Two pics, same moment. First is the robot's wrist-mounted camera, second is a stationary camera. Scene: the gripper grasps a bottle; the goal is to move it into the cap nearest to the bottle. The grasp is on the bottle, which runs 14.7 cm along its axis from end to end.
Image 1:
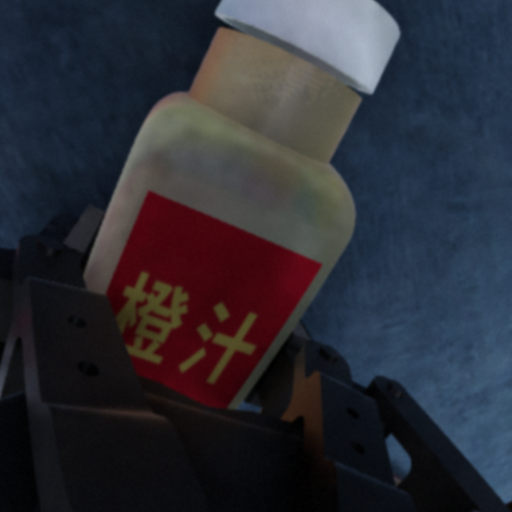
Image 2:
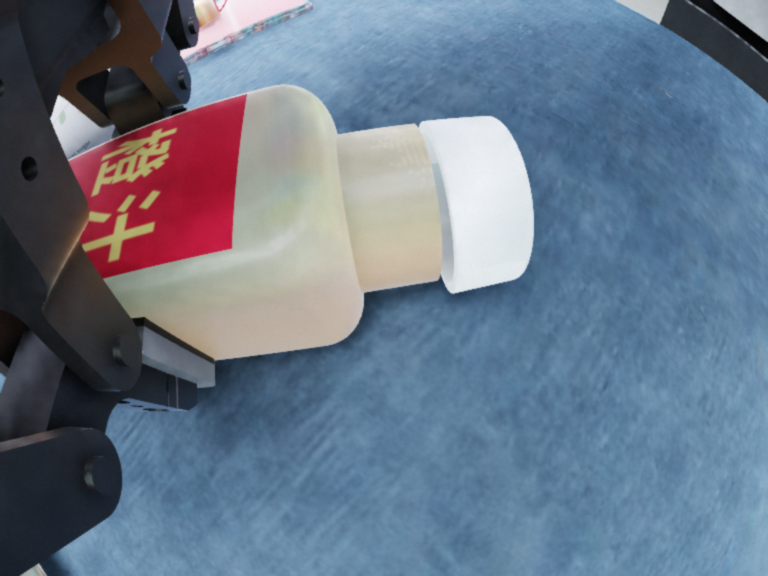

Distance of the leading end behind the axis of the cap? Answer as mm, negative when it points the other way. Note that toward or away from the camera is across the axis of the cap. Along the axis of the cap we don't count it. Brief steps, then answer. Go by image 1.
Image 1: leading end at [290, 62], cap at [294, 52]
Image 2: leading end at [423, 202], cap at [435, 207]
Let g be the gap along the axis, d the offset away from image 1's camera, and s the offset to the right in image 1
s ≈ 0.3 mm
In image 1 it looks 2.5 mm out along the axis: 1.0 g + 0.07 d = 2.5
In image 2 it looks -1.6 mm across the axis (down is positive): 0.72 d + 0.7 s = -1.6
Solving: g = 2.7 mm, d = -2.5 mm
Final answer: -2.5

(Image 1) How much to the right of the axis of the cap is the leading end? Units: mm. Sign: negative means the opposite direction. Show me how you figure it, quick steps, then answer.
Leading end at [290, 62], cap at [294, 52]
Gap along the axis ≈ 2.7 mm
Pushed straight in, it lands at [295, 52]
Its miss has a component of 1.5 px to the right
Scale that way ≈ 4.52 px/mm
Offset = 1.5 / 4.52 = 0.3 mm
Final answer: 0.3

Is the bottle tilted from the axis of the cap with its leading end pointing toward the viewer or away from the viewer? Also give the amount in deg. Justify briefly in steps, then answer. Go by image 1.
If it were straight, the bottle would be seen about 87° from end-on
It's seen about 85° from end-on
Its rear end leans 87 - 85 = 2° toward the viewer, so its leading end points away from the viewer
Final answer: away, 2 degrees

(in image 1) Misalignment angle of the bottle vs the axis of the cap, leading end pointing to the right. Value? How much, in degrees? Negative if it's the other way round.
-1
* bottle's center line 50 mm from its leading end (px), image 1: [197, 251]
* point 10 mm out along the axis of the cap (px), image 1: [274, 90]
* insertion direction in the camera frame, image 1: [0.40, -0.80, -0.45]
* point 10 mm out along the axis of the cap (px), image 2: [391, 215]
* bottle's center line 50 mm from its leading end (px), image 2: [209, 241]
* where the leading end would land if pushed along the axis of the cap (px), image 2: [435, 200]
